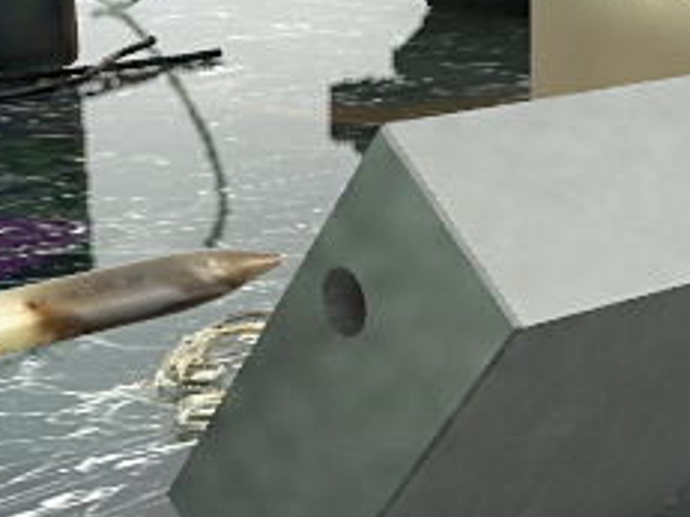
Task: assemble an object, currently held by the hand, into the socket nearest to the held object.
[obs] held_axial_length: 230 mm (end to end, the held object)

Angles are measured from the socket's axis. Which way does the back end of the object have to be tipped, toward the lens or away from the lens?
Toward the lens
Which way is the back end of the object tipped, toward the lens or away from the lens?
Away from the lens
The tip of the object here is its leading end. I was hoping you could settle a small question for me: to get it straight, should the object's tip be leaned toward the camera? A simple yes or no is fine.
No
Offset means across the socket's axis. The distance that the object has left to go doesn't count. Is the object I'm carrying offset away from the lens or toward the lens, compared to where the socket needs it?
It's offset away from the lens.
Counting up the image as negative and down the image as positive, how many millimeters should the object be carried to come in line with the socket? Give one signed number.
+5 mm
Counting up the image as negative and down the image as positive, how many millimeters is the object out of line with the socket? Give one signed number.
-5 mm
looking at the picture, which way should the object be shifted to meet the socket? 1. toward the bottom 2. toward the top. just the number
1
